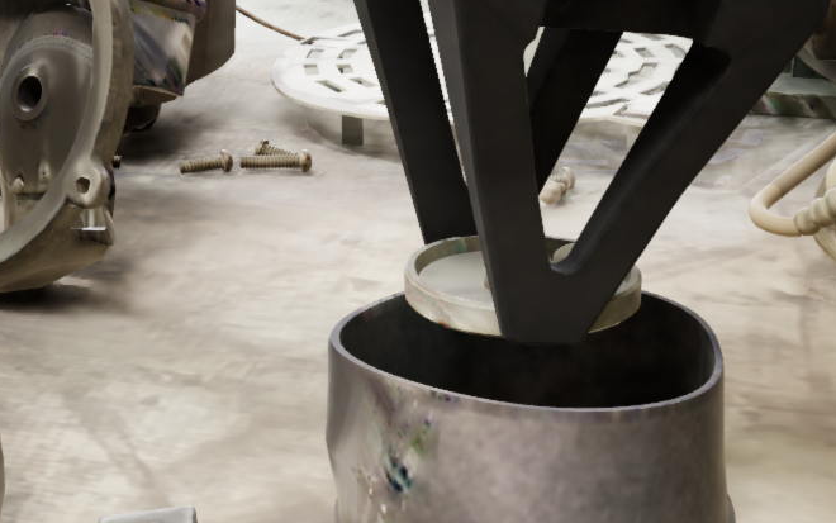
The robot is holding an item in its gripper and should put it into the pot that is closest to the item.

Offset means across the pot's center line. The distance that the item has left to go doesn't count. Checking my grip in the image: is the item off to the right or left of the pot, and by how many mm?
Left, 3 mm
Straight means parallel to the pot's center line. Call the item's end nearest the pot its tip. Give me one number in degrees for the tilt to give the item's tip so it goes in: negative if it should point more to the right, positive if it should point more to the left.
+1.9°
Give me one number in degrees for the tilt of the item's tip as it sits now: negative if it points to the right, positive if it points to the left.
-1.9°
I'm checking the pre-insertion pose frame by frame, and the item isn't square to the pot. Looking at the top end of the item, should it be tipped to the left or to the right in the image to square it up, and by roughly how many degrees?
To the right, about 1.9°
